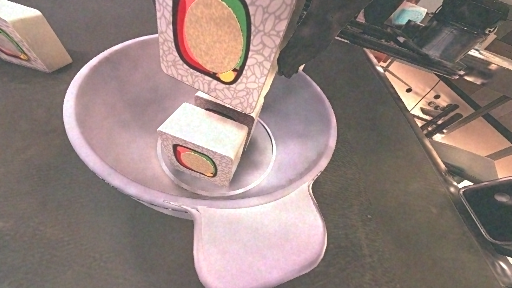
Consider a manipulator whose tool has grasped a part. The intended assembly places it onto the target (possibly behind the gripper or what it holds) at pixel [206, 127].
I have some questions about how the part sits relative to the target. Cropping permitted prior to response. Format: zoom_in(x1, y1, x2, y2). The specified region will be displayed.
zoom_in(70, 0, 320, 250)
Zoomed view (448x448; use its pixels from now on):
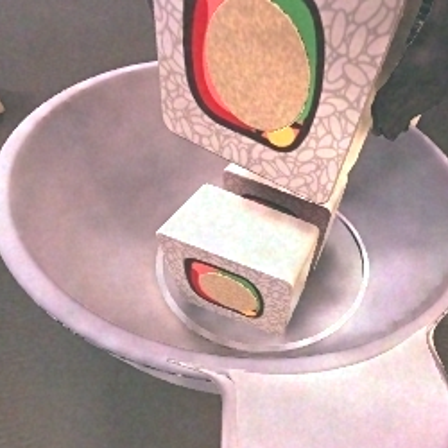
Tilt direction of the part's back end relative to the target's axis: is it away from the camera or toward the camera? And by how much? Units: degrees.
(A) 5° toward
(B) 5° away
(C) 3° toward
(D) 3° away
B
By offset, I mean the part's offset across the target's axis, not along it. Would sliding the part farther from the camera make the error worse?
Yes
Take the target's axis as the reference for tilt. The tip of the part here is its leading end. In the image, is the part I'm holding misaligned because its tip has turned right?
No
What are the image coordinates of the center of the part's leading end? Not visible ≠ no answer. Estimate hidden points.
(273, 190)
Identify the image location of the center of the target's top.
(245, 228)
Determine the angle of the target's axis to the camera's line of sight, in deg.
42°
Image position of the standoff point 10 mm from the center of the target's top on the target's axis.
(244, 200)
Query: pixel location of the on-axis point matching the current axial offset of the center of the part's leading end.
(245, 222)
